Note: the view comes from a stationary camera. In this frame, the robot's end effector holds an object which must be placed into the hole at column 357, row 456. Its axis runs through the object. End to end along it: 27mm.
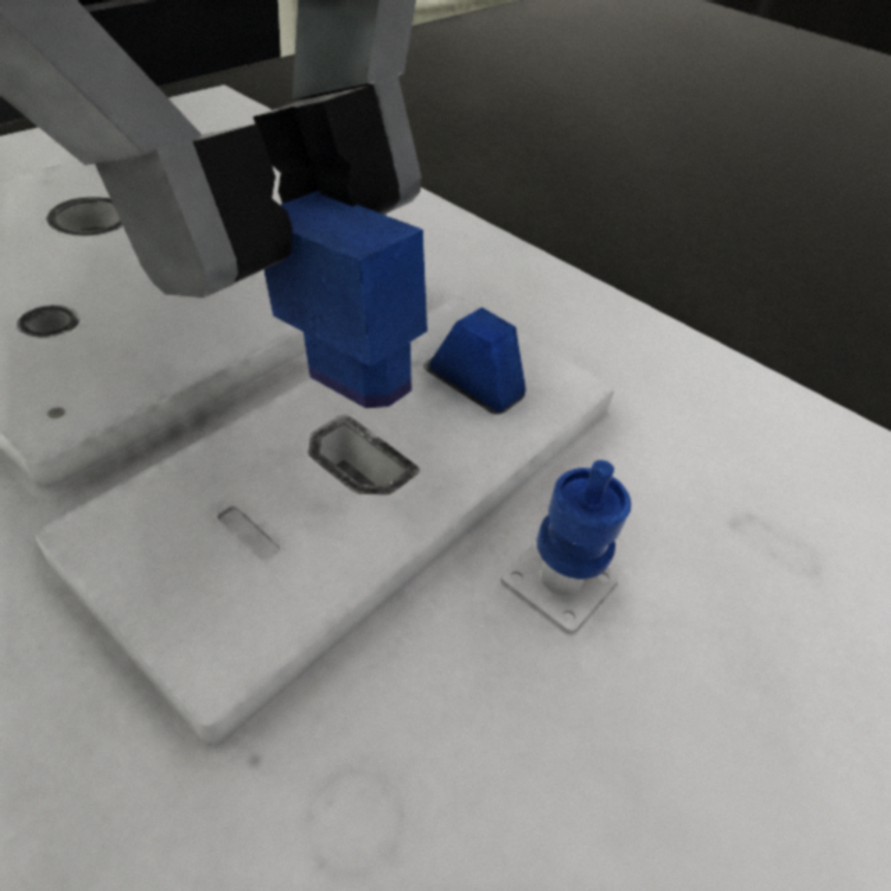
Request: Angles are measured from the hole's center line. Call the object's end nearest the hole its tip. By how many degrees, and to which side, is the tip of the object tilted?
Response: 6° to the right
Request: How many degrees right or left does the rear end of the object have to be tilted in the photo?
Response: 6° right.
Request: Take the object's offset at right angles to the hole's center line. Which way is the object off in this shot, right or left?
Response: It's off to the left.
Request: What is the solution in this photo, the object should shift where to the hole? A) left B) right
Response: B
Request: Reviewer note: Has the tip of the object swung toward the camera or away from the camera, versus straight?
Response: The tip has swung 5° toward the camera.
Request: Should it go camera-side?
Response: No.
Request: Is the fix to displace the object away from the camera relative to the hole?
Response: Yes
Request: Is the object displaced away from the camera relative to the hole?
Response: No
